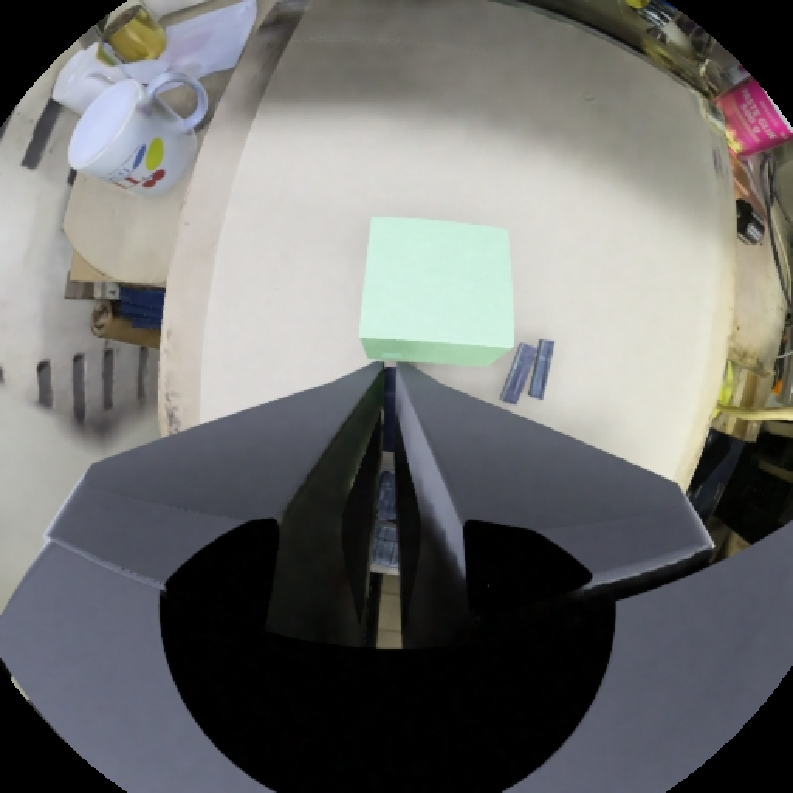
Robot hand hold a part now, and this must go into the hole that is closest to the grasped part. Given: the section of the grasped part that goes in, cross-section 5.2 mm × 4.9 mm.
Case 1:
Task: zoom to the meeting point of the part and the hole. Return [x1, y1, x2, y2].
[300, 300, 460, 460]
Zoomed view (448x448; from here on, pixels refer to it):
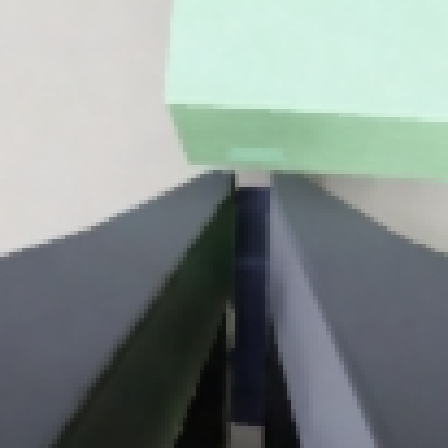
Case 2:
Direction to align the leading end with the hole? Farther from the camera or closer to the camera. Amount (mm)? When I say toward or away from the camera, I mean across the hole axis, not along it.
3 mm closer
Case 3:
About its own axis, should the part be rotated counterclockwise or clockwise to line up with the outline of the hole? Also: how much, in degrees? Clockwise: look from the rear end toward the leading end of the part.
Hard to tell from this view: somewhere between 7.0° clockwise and 33.0° counterclockwise. A closer look or another angle would help.
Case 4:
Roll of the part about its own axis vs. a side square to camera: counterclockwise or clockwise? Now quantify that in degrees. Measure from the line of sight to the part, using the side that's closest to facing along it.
Hard to tell from this view: probably between 16.0° clockwise and 24.0° counterclockwise. A closer look or another angle would help.
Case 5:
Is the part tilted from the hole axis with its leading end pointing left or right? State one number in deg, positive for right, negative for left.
-6.0
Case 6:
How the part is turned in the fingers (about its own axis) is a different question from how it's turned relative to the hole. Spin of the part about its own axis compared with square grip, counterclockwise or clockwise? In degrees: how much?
Can't tell exactly from this view: probably between 12.0° clockwise and 27.0° counterclockwise. I'd look again from closer, or from another side.
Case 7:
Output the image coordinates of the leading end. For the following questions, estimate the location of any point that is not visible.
[252, 191]
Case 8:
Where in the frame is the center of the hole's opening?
[255, 154]
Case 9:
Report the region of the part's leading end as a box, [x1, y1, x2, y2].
[228, 185, 277, 197]
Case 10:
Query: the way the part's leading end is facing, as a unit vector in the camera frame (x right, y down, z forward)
[-0.04, -0.99, 0.12]
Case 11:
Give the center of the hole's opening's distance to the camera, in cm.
9.1 cm
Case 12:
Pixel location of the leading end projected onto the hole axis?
[253, 186]
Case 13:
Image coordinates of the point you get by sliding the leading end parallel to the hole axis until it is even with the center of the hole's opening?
[254, 161]
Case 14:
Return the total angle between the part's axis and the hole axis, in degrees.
6.0
